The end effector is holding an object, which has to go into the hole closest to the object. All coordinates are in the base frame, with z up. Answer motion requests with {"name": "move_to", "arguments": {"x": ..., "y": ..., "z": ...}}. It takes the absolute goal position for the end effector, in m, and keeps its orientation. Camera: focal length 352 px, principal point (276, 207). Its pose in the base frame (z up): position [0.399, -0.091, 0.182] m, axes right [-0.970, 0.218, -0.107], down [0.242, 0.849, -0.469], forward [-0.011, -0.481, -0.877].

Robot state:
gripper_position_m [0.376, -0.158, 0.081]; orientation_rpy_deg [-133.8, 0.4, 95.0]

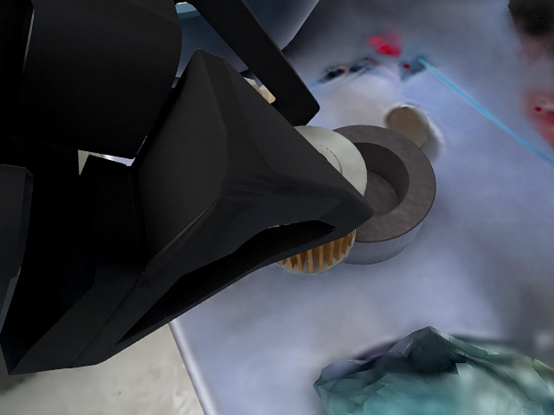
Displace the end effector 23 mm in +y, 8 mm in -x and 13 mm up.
{"name": "move_to", "arguments": {"x": 0.368, "y": -0.135, "z": 0.094}}
